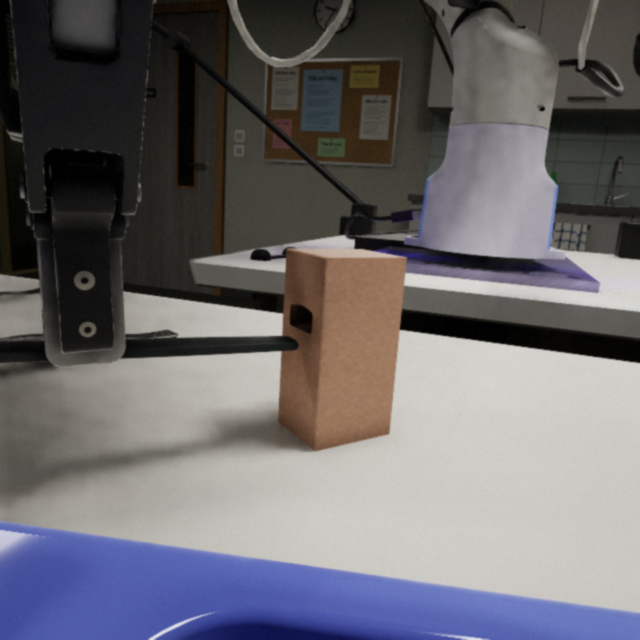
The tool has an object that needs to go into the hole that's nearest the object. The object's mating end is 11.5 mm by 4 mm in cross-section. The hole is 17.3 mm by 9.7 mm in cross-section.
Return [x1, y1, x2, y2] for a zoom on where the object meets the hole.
[180, 270, 340, 430]
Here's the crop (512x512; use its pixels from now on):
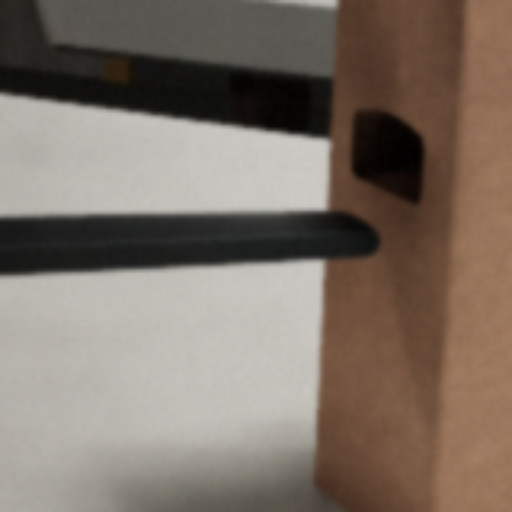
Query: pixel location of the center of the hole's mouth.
(386, 151)
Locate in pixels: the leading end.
(367, 232)
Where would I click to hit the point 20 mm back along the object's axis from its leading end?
(210, 236)
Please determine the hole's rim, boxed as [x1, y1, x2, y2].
[351, 109, 423, 205]
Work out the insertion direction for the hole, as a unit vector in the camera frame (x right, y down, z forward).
[0.84, -0.07, 0.53]
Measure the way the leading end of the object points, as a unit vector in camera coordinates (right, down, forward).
[0.88, 0.00, 0.48]
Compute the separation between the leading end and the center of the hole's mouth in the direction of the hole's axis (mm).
4
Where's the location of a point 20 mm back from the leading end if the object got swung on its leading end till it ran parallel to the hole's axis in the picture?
(215, 247)
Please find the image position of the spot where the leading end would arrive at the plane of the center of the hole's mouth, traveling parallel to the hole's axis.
(397, 228)
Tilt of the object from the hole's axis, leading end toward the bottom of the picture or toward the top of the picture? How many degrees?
4° down
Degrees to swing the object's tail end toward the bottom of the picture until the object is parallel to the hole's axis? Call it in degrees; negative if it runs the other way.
4
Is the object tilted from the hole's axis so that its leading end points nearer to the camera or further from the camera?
nearer
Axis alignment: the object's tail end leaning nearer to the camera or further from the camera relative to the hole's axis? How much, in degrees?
3° further
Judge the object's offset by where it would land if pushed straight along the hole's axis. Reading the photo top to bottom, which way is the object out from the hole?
Toward the bottom
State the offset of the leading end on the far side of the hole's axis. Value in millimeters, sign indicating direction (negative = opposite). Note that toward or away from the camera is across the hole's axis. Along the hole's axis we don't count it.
-1
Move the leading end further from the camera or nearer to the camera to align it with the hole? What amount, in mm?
1 mm further
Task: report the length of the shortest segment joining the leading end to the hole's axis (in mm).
10
